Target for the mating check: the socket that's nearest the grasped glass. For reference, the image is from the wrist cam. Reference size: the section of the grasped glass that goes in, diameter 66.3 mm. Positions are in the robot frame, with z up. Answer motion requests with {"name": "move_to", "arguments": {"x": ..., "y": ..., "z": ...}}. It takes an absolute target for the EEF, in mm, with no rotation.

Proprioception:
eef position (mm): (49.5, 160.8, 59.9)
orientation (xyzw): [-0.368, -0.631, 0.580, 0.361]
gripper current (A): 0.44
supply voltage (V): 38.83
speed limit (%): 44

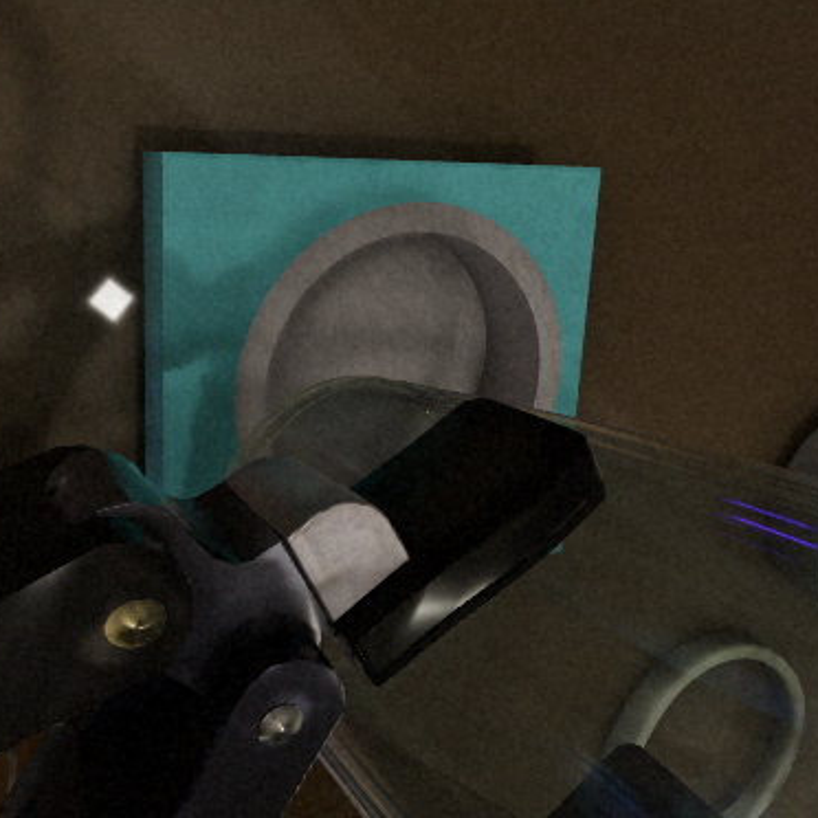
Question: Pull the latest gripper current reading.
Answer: 0.44 A
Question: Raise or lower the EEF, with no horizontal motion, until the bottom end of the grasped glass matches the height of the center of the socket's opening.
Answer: {"name": "move_to", "arguments": {"x": 49.5, "y": 160.8, "z": 49.3}}
